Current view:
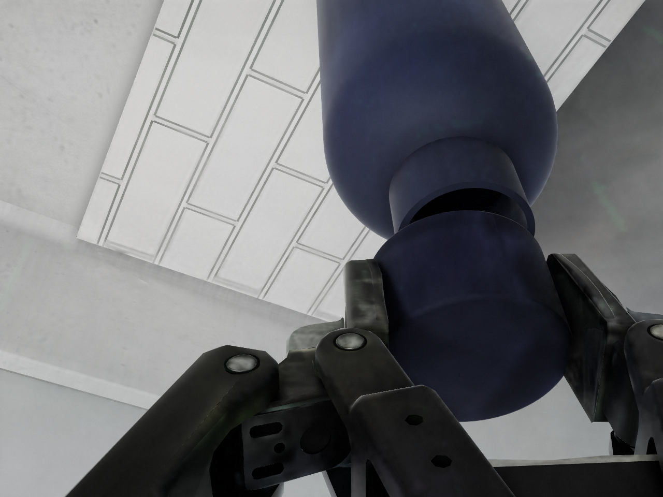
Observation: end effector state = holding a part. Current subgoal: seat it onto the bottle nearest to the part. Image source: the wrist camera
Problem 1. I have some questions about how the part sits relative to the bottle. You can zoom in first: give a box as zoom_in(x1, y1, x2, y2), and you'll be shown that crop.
zoom_in(280, 30, 640, 390)
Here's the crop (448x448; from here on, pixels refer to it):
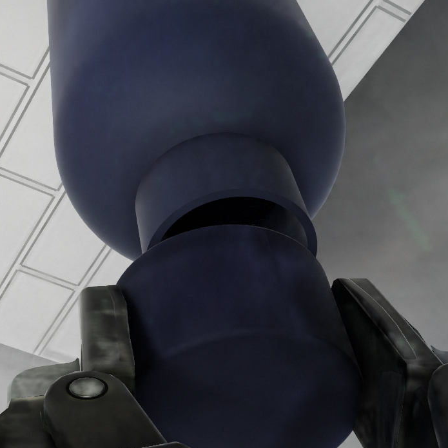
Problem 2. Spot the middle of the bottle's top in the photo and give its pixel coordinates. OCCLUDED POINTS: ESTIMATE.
(230, 259)
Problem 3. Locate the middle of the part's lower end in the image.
(216, 307)
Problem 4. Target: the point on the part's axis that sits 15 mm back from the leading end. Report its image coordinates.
(229, 365)
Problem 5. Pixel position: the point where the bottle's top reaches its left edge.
(146, 280)
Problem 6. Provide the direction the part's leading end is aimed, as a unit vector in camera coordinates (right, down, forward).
[-0.02, -0.67, 0.75]
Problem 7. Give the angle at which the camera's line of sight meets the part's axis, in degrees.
45°
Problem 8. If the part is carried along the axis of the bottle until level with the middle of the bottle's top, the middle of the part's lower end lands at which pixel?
(201, 245)
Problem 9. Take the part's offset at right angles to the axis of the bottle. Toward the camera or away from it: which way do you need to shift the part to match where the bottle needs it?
Away
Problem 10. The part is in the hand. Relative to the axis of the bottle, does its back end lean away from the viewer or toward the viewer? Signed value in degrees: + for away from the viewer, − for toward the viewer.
1
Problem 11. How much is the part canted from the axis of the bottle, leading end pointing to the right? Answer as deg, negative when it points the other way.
1
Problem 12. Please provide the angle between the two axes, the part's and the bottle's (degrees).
1°
